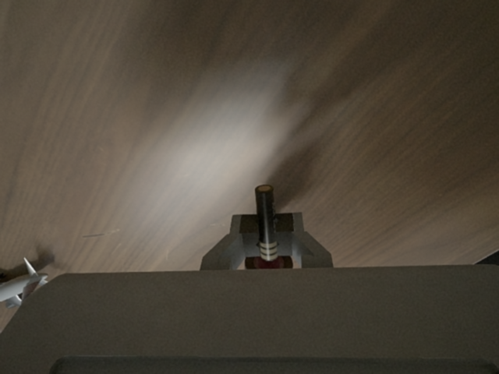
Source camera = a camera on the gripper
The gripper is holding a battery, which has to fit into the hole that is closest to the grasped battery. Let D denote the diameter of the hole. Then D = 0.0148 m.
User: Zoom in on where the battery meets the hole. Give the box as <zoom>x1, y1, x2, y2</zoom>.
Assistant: <zoom>210, 200, 310, 300</zoom>
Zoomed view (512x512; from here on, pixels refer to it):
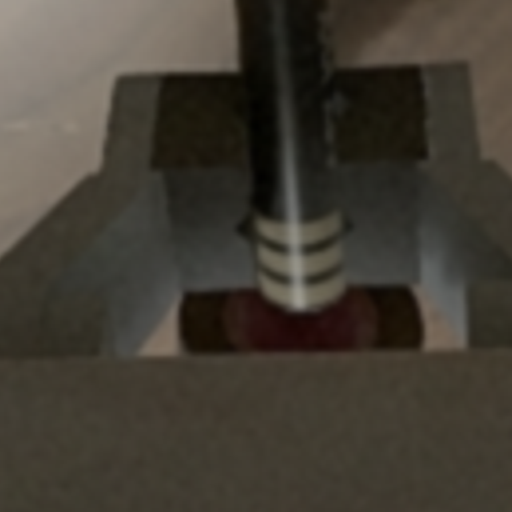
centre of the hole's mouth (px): (300, 317)
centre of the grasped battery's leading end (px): (305, 292)
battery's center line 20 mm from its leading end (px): (293, 142)
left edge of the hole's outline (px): (238, 311)
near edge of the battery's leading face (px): (302, 320)
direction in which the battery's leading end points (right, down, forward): [0.09, 0.90, 0.42]
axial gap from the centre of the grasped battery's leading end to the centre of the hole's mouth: 7.9 mm
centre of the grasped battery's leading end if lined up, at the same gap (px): (303, 269)
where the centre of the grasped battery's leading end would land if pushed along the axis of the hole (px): (302, 340)
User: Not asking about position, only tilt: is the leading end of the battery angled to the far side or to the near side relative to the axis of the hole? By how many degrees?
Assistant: near side, 10 deg
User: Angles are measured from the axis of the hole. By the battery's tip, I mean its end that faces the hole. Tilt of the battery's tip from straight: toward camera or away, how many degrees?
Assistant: Toward, 10°
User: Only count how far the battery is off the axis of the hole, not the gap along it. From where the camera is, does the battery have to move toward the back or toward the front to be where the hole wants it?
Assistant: back
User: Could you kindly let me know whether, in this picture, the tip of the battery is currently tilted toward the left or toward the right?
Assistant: The tip is tilted toward the right.
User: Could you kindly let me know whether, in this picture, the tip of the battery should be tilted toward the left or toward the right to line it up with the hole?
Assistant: The tip should be tilted toward the left.
